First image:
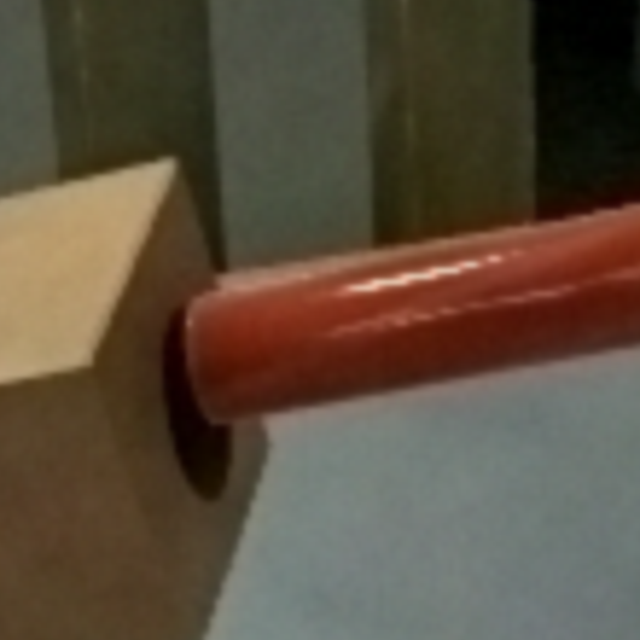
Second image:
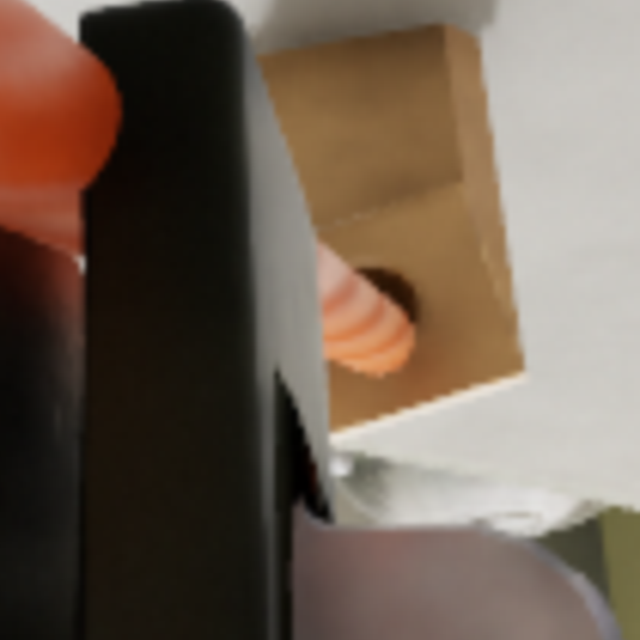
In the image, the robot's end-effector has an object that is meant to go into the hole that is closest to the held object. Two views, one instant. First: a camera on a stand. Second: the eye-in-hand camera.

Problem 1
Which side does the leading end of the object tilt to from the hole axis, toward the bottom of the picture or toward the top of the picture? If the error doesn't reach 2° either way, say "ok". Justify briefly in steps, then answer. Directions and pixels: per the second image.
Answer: Leading end at (376, 337)
50 mm back along its center line: (329, 308)
If it were straight, that would be at (341, 313)
The difference has a component of 4.6 px toward the top of the picture
At about 10.55 px/mm, that's 4.6 / 10.55 = 0.4 mm
Its tail end leans asin(0.4 / 50) = 0° that way
Final answer: ok

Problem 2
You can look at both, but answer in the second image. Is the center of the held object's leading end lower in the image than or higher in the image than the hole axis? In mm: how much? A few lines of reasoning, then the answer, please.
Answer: Leading end at (376, 337), hole at (360, 311)
Gap along the axis ≈ 1.8 mm
Pushed straight in, it lands at (377, 338)
Its miss has a component of 26.5 px toward the bottom of the picture
Scale that way ≈ 8.49 px/mm
Offset = 26.5 / 8.49 = 3.1 mm
Final answer: lower, 3.1 mm

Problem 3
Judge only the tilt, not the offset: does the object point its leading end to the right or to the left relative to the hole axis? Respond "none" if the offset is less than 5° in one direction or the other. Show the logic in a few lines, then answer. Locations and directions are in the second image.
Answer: Leading end at (376, 337)
50 mm back along its center line: (329, 308)
If it were straight, that would be at (341, 313)
The difference has a component of 12.6 px to the left
At about 10.62 px/mm, that's 12.6 / 10.62 = 1.2 mm
Its tail end leans asin(1.2 / 50) = 1° that way, so its leading end points to the right
Final answer: none

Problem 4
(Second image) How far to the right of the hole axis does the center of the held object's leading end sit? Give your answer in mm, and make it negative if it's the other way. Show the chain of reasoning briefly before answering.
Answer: Leading end at (376, 337), hole at (360, 311)
Gap along the axis ≈ 1.8 mm
Pushed straight in, it lands at (377, 338)
Its miss has a component of 16.9 px to the right
Scale that way ≈ 8.57 px/mm
Offset = 16.9 / 8.57 = 2.0 mm
Final answer: 2.0
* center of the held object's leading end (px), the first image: (204, 362)
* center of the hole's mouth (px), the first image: (197, 404)
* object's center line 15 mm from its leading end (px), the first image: (427, 318)
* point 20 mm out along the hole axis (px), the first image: (491, 348)
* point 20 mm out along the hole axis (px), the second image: (347, 301)
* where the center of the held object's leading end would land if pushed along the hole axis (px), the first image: (179, 367)
